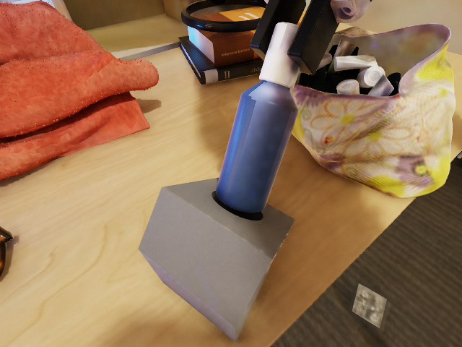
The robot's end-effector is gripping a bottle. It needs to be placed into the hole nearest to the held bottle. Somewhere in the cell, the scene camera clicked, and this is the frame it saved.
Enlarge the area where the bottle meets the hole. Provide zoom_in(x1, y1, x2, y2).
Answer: zoom_in(130, 0, 400, 270)
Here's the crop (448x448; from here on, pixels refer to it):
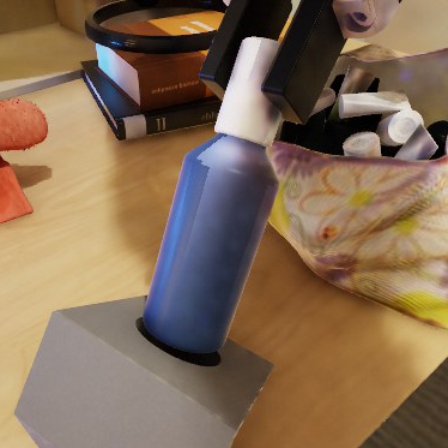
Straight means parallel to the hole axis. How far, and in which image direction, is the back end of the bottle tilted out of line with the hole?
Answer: 6.4° to the left
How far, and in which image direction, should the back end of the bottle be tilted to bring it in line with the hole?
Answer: 6.4° to the right
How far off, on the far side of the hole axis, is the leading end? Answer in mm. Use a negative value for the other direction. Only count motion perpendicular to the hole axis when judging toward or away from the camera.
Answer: 0
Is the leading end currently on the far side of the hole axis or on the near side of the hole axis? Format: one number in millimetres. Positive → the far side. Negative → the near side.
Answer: 0
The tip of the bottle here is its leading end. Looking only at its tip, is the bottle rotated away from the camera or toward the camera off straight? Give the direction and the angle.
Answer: Away from the camera, 8.2°
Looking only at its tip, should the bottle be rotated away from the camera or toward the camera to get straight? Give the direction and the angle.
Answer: Toward the camera, 8.2°
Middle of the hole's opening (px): (178, 339)
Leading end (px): (182, 331)
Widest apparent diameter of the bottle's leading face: 84 px
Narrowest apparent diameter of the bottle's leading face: 36 px
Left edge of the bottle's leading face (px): (143, 317)
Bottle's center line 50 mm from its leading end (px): (220, 216)
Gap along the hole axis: 4 mm
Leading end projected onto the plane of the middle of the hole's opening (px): (178, 339)
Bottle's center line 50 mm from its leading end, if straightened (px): (235, 220)
